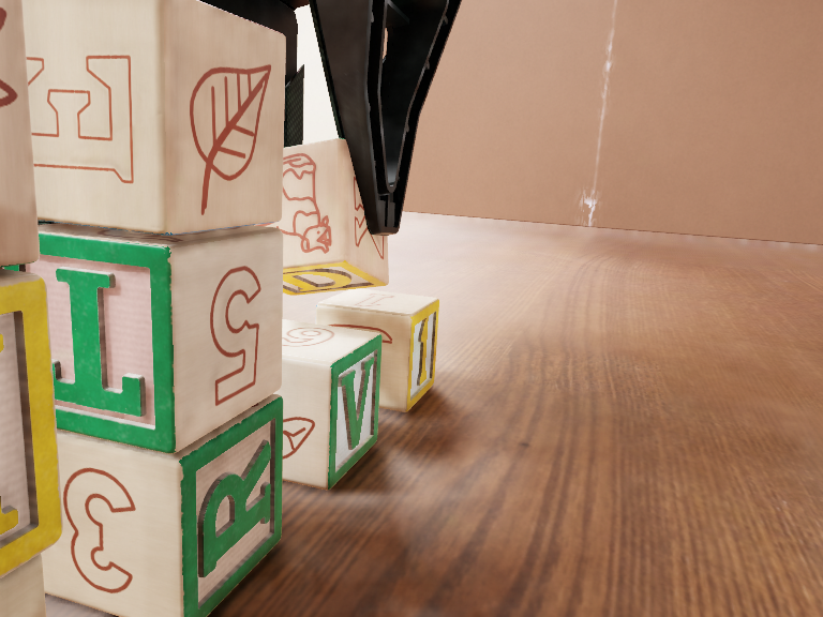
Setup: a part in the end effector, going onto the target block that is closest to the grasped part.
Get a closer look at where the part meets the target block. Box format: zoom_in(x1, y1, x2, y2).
zoom_in(130, 90, 470, 430)
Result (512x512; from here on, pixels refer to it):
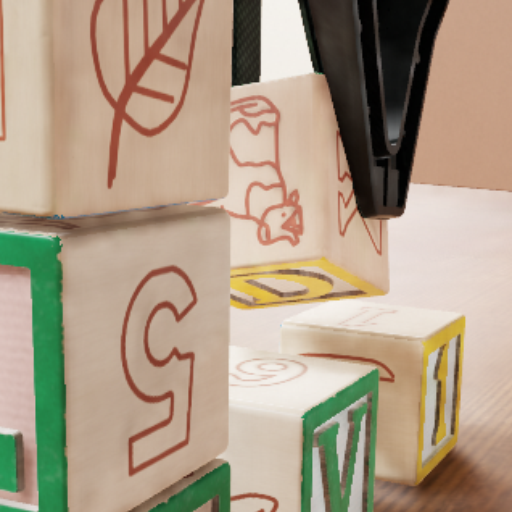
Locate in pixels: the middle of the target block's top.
(259, 373)
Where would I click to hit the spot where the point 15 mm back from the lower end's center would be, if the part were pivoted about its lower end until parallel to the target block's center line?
(281, 197)
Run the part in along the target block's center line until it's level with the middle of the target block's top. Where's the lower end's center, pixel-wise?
(277, 355)
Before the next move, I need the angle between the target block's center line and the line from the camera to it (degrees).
74°
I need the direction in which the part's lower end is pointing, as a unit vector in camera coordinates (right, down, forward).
[0.04, 0.98, -0.17]
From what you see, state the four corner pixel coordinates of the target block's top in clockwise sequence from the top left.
(121, 383), (223, 342), (382, 364), (305, 412)
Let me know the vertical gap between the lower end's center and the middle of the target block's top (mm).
12 mm
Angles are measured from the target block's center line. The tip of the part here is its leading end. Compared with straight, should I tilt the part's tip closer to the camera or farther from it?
Farther from the camera.
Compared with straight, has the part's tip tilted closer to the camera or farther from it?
Closer to the camera.
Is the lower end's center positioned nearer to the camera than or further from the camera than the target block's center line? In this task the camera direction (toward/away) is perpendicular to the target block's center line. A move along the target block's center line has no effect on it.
further
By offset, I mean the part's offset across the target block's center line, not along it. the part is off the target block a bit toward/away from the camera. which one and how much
away, 12 mm
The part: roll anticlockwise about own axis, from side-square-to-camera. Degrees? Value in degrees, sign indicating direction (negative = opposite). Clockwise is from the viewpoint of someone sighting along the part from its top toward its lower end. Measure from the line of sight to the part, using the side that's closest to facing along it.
-26
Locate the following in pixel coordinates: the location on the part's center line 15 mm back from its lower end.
(278, 201)
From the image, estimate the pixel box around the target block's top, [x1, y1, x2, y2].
[121, 342, 382, 412]
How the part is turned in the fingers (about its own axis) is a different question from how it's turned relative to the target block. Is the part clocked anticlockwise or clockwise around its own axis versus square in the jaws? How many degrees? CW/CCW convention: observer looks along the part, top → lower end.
anticlockwise, 3°
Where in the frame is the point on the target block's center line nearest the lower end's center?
(261, 301)
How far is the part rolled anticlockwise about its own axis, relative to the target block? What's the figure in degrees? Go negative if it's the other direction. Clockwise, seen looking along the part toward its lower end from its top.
1
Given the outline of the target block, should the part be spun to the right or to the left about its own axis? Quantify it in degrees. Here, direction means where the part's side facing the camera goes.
left, 1°
